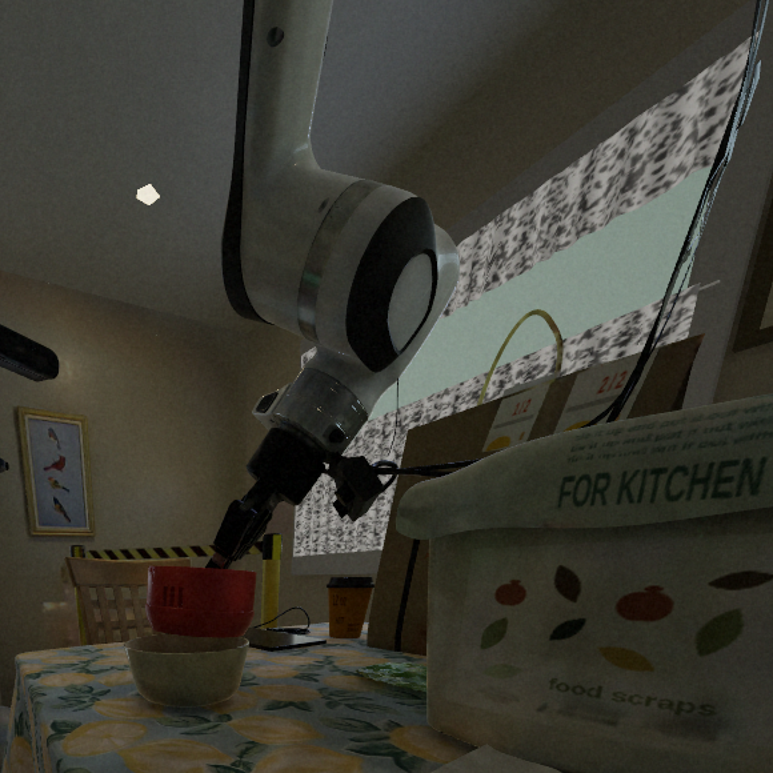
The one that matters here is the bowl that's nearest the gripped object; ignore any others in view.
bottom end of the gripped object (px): (197, 631)
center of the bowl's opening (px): (186, 641)
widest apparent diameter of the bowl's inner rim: 121 px
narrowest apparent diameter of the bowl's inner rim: 20 px
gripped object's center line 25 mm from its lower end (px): (199, 609)
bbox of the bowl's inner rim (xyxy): [126, 633, 246, 653]
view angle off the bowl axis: 80.7°
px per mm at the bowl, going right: 0.9
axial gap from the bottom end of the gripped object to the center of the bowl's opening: 12.2 mm
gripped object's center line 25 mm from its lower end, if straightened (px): (197, 609)

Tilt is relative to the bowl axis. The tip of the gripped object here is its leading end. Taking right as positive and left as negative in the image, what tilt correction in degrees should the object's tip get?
5.2°
